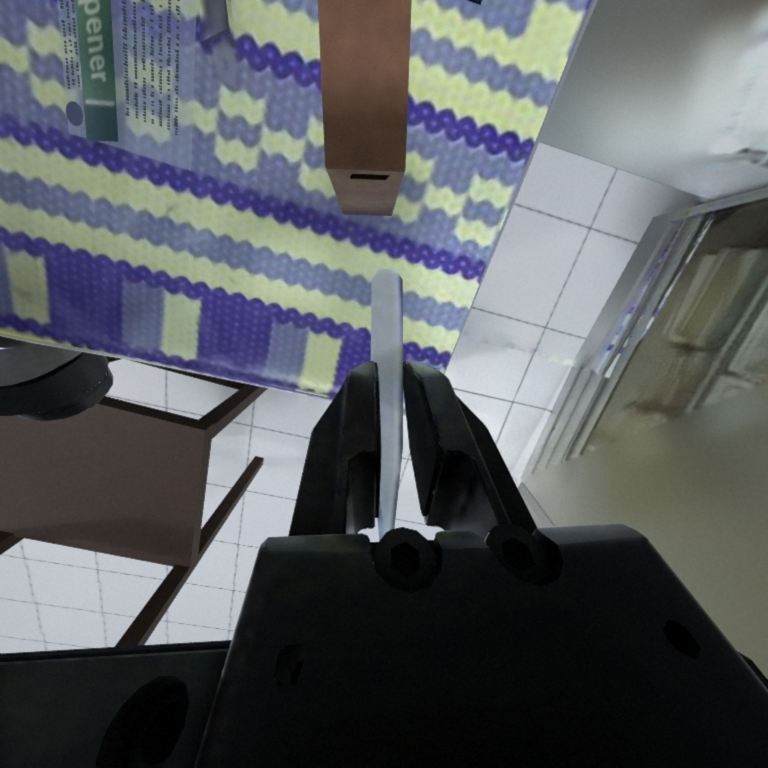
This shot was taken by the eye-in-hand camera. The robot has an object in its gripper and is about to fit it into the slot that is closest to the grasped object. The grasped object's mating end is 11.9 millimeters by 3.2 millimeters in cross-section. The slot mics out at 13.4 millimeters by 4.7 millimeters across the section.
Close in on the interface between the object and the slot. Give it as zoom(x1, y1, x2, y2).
zoom(180, 30, 540, 390)
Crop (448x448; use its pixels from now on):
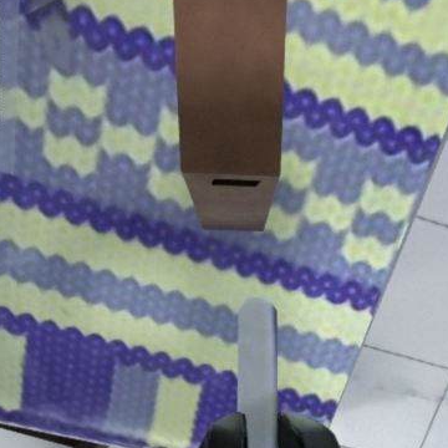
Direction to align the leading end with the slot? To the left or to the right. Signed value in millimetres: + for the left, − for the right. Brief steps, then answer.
Leading end at (257, 297), slot at (235, 182)
Gap along the axis ≈ 29.1 mm
Pushed straight in, it lands at (260, 173)
Its miss has a component of 24.5 px to the right
Scale that way ≈ 3.81 px/mm
Offset = 24.5 / 3.81 = 6.4 mm
Answer: 6.4
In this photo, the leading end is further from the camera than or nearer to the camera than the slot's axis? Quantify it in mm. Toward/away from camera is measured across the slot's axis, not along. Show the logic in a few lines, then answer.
Leading end at (257, 297), slot at (235, 182)
Gap along the axis ≈ 29.1 mm
Pushed straight in, it lands at (260, 173)
Its miss has a component of 10.4 px nearer to the camera
Scale that way ≈ 1.51 px/mm
Offset = 10.4 / 1.51 = 6.9 mm
Answer: Nearer, 6.9 mm
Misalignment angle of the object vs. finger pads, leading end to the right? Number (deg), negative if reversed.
0
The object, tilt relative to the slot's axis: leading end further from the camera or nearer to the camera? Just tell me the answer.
Further
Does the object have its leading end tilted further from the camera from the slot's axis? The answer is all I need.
Yes
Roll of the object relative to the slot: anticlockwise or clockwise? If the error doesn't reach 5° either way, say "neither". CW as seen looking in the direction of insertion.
neither
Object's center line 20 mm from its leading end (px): (257, 370)
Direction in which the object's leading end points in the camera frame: [0.00, -0.99, -0.17]
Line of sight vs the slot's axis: 72°
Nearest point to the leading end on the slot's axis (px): (235, 298)
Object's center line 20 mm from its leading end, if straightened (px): (256, 369)
